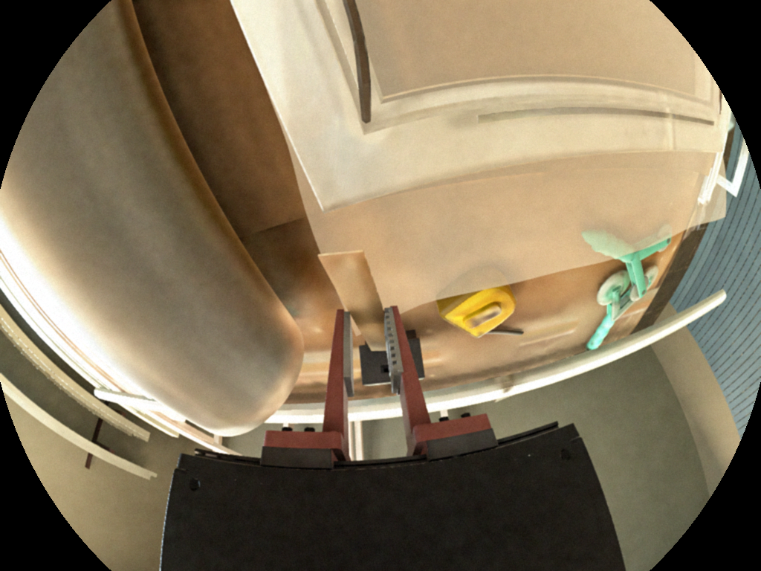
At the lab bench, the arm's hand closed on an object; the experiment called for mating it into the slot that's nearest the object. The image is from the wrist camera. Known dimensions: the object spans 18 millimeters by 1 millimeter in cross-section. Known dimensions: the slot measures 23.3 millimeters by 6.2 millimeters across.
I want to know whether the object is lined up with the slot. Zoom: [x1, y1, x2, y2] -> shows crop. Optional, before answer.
[330, 310, 440, 420]
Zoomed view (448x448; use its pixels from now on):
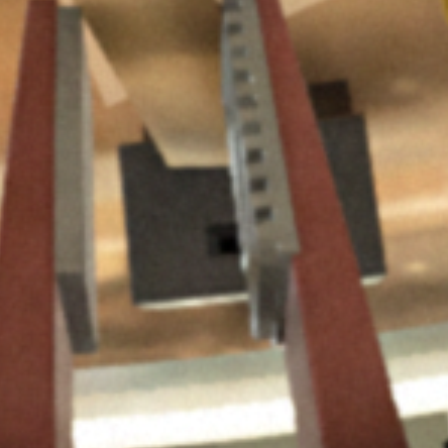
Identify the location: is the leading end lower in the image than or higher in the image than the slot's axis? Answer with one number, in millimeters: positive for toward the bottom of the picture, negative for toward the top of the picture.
-10.2
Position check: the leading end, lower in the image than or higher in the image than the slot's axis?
Higher
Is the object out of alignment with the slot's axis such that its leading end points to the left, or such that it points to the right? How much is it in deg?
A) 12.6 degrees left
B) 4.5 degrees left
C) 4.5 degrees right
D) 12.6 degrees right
C
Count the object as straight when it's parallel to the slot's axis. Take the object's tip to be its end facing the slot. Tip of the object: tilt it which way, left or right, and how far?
4.5° to the left
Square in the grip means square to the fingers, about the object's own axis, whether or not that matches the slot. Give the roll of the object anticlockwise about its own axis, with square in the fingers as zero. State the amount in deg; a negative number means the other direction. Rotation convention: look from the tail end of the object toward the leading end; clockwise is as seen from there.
-7.2
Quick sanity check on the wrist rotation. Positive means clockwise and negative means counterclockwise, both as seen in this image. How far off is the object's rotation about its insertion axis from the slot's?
6.8°
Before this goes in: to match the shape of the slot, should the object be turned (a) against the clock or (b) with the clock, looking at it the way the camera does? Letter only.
a
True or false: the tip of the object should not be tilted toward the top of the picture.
False
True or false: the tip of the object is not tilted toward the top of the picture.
True
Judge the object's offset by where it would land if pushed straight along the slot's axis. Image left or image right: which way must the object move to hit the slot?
Image right
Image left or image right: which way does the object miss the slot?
Image left
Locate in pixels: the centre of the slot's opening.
[265, 234]
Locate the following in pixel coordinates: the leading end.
[221, 162]
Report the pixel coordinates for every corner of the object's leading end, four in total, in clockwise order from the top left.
[169, 160], [273, 158], [273, 163], [169, 166]
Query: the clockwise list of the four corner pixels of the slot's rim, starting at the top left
[204, 226], [323, 211], [327, 242], [208, 257]
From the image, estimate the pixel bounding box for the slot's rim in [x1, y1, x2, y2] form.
[204, 211, 327, 257]
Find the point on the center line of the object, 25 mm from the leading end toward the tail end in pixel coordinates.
[194, 106]
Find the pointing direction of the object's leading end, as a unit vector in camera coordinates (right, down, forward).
[0.17, 0.55, 0.82]
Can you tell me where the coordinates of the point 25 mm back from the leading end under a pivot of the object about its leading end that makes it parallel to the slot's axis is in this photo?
[207, 138]
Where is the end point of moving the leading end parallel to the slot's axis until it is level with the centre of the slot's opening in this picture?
[232, 183]
